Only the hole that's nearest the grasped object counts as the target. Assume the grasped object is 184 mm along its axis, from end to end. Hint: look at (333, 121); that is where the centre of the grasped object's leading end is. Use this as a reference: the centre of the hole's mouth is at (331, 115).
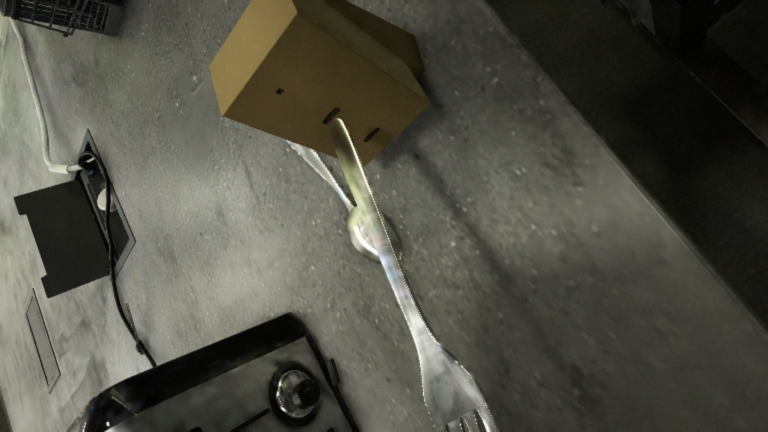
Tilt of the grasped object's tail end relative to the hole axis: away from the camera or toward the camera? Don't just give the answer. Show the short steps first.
Leading end at (333, 121)
50 mm back along its center line: (362, 188)
If it were straight, that would be at (366, 196)
The difference has a component of 7.6 px toward the camera
At about 1.17 px/mm, that's 7.6 / 1.17 = 6.5 mm
Its tail end leans asin(6.5 / 50) = 7° that way, so its leading end points away from the camera
Answer: toward
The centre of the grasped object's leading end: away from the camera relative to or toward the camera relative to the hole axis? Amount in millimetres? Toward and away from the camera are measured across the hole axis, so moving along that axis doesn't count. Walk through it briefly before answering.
Leading end at (333, 121), hole at (331, 115)
Gap along the axis ≈ 15.4 mm
Pushed straight in, it lands at (324, 102)
Its miss has a component of 15.2 px toward the camera
Scale that way ≈ 1.33 px/mm
Offset = 15.2 / 1.33 = 11.4 mm
Answer: toward, 11.4 mm
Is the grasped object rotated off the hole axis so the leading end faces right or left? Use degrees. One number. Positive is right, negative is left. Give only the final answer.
0
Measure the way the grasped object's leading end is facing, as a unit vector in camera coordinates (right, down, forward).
[-0.33, -0.74, 0.58]
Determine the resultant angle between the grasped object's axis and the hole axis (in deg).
7°
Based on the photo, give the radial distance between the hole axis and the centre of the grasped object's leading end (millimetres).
11.4 mm
